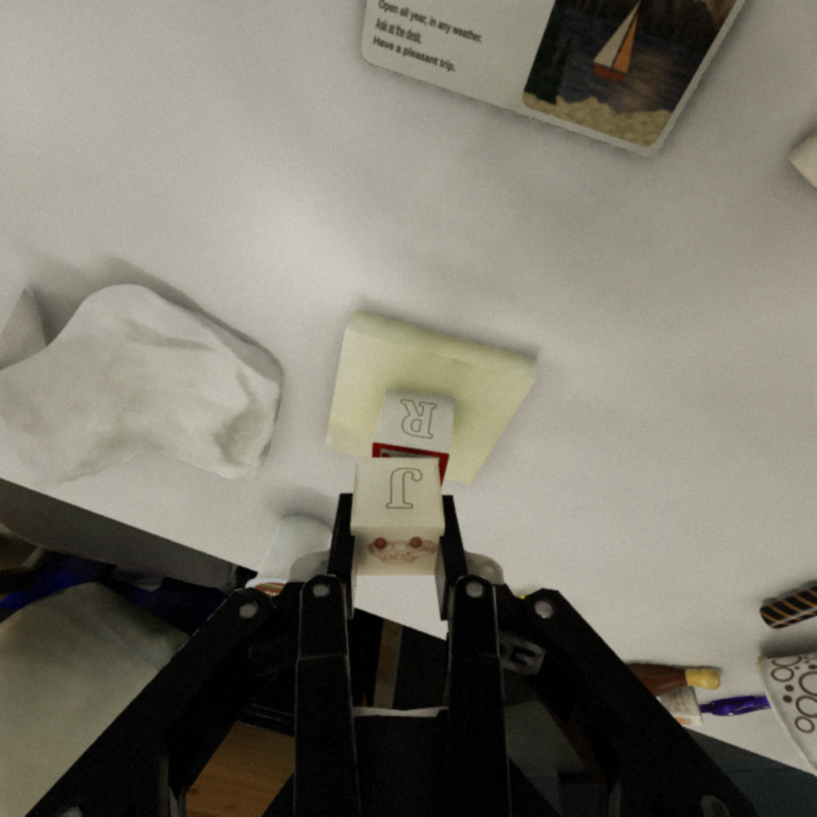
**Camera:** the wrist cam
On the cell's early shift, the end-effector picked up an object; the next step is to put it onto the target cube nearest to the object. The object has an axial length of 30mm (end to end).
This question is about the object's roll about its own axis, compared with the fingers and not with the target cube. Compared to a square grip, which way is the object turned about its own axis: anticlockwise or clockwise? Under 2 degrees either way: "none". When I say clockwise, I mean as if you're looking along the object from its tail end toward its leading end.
none
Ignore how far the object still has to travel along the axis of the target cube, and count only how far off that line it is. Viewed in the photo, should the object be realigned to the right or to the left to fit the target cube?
Right
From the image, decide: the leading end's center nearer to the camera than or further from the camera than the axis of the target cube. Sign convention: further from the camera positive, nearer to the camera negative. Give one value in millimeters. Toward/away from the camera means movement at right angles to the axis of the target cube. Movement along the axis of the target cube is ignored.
+0.5
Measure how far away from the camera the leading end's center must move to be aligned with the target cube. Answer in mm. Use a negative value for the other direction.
-0.5
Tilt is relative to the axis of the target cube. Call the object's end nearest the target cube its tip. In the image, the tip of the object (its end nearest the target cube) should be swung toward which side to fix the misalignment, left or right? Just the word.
right
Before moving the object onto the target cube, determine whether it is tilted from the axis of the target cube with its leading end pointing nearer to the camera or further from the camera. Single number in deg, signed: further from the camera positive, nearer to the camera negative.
+7
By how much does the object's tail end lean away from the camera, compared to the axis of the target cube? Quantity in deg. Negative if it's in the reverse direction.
-7
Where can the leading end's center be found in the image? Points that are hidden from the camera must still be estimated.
(396, 483)
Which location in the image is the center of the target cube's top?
(407, 471)
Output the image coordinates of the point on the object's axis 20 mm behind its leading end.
(396, 526)
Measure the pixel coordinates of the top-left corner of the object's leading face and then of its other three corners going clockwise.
(356, 456), (437, 456), (431, 507), (358, 506)
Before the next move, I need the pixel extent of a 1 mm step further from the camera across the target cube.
1.5
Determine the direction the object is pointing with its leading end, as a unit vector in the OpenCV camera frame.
[-0.03, -0.63, 0.78]
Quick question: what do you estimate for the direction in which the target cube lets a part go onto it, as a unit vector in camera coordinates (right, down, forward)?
[0.13, -0.70, 0.70]
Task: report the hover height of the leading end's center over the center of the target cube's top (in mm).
6.2
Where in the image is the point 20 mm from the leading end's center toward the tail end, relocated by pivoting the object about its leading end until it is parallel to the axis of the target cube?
(387, 528)
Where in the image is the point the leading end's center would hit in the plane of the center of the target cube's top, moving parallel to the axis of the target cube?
(398, 470)
